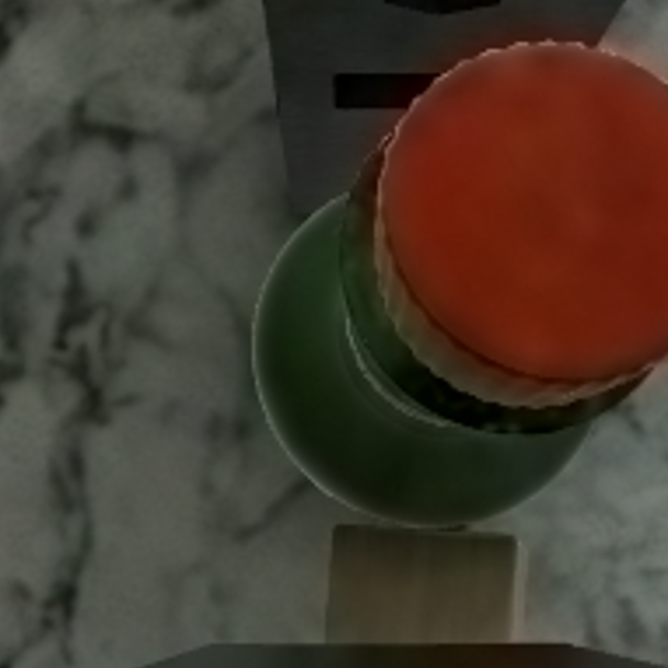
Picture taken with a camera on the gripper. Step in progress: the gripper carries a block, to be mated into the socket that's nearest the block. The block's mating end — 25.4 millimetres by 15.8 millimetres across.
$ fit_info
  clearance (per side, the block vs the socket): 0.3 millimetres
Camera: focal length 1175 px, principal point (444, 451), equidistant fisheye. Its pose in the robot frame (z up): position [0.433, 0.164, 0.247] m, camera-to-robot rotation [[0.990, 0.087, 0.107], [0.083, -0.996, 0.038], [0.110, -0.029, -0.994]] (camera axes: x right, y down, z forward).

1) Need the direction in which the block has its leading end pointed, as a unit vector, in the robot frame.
[0.02, 0.99, -0.17]
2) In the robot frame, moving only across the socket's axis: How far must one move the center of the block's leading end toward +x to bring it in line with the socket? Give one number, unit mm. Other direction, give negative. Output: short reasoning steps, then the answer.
Move to the right ≈ -0.2 mm, along [0.99, 0.11, 0.10]
Move away from the viewer ≈ 4.6 mm, along [0.10, 0.01, -1.00]
x: -0.2 × 0.99 + 4.6 × 0.1 = 0.3 mm
Answer: 0.3
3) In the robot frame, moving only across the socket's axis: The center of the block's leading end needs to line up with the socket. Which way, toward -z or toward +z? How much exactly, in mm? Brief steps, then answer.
Move to the right ≈ -0.2 mm, along [0.99, 0.11, 0.10]
Move away from the viewer ≈ 4.6 mm, along [0.10, 0.01, -1.00]
z: -0.2 × 0.1 + 4.6 × -1.0 = -4.6 mm
Answer: -z, 4.6 mm
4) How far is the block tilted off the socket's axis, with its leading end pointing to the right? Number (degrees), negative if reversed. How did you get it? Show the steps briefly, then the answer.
Leading end at (433, 536)
10 mm back along its center line: (427, 607)
If it were straight, that would be at (435, 607)
The difference has a component of 7.7 px to the left
At about 7.23 px/mm, that's 7.7 / 7.23 = 1.1 mm
Its tail end leans asin(1.1 / 10) = 6° that way, so its leading end points to the right
Answer: 6
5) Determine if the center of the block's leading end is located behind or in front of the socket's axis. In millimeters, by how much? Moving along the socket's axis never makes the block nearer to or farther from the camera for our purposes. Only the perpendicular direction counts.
in front, 4.6 mm
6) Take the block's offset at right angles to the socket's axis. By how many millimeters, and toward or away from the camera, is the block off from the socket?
4.6 mm toward the camera.
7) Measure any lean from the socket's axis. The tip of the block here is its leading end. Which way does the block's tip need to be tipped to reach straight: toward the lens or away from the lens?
Toward the lens, by 10°.
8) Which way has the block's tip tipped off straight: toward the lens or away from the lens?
Away from the lens, by 10°.
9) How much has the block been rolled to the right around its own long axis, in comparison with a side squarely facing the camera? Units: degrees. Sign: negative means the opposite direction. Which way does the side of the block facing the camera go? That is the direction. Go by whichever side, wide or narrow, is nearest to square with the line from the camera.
-10
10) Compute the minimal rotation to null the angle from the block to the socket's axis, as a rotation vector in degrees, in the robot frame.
[10, 1, 7]
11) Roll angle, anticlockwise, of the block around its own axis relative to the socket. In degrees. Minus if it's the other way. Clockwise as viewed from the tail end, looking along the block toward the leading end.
15
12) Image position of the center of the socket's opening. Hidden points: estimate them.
(421, 92)
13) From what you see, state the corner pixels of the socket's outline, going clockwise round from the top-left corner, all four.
(333, 73), (516, 74), (500, 109), (333, 109)
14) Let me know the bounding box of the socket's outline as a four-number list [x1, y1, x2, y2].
[333, 73, 516, 109]
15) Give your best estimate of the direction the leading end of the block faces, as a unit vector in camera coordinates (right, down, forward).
[0.08, -0.98, 0.21]
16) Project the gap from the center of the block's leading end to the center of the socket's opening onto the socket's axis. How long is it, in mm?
65.3 mm
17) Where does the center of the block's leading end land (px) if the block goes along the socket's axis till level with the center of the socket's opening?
(422, 82)
